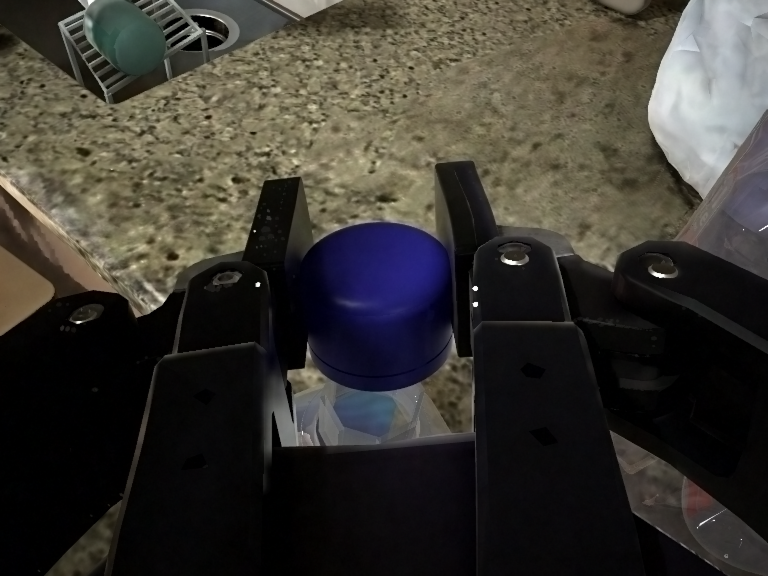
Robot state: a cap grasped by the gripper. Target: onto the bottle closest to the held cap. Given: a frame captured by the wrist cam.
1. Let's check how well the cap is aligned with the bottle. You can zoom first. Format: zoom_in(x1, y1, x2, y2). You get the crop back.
zoom_in(230, 200, 550, 520)
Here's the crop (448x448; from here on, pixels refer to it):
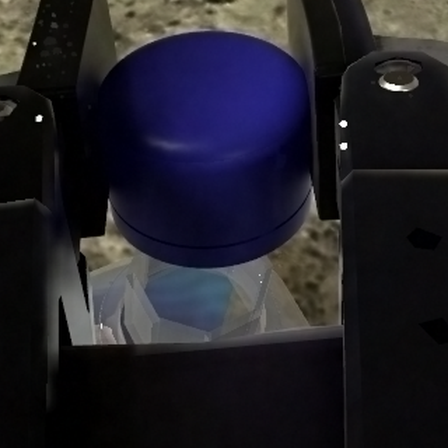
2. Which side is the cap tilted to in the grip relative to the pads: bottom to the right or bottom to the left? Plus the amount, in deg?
left, 1°
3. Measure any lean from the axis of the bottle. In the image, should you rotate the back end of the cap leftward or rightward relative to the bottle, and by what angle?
Rightward, 11°
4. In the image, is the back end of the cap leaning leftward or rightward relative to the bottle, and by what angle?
Leftward, 11°
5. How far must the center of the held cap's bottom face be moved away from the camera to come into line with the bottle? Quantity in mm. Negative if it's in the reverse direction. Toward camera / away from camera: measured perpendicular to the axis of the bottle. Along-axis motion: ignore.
-2.1
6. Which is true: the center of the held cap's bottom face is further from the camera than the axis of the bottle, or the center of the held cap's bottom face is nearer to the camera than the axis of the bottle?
further
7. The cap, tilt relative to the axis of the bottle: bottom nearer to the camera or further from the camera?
nearer
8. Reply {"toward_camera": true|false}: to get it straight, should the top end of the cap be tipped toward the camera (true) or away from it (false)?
{"toward_camera": true}
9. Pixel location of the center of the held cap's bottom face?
[211, 194]
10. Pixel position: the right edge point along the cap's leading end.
[312, 198]
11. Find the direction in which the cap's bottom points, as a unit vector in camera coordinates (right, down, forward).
[0.06, 0.79, 0.61]
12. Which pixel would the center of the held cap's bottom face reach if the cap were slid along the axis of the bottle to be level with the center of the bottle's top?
[199, 259]
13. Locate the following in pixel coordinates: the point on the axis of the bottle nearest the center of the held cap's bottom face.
[212, 207]
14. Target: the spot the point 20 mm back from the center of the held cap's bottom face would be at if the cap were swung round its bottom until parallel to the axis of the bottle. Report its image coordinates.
[226, 108]
